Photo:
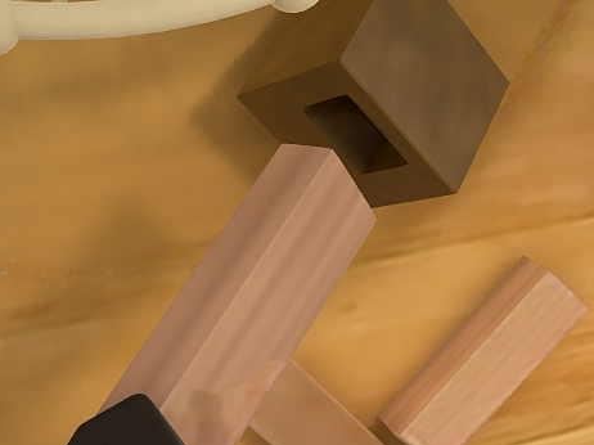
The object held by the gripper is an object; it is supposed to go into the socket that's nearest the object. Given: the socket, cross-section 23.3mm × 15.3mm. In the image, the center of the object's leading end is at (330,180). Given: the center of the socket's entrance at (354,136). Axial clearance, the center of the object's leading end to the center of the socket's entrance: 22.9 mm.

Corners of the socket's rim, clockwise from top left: (299,108), (347,93), (409,164), (361,175)
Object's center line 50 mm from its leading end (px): (197,384)
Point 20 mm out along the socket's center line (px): (317,204)
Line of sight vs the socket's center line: 56°
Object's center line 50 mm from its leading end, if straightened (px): (217,389)
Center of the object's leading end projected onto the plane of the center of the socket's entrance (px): (376,97)
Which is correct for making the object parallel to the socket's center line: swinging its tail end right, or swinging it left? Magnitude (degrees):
Right, 4°
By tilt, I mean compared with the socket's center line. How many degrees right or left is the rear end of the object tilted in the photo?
4° left.
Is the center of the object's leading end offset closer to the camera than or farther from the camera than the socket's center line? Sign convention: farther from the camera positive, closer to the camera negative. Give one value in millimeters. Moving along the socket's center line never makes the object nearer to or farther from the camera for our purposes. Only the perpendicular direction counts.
-15.9
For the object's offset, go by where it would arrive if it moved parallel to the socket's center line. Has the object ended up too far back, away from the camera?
No
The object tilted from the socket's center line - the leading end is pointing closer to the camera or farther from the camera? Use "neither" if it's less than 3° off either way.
Closer
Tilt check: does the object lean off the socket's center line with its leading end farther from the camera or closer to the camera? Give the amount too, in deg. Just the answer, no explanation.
Closer, 5°
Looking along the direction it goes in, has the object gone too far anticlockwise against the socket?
No
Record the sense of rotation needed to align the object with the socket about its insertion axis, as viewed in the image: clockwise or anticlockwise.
anticlockwise
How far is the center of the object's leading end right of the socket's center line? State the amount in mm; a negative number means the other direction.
0.1
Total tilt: 7°
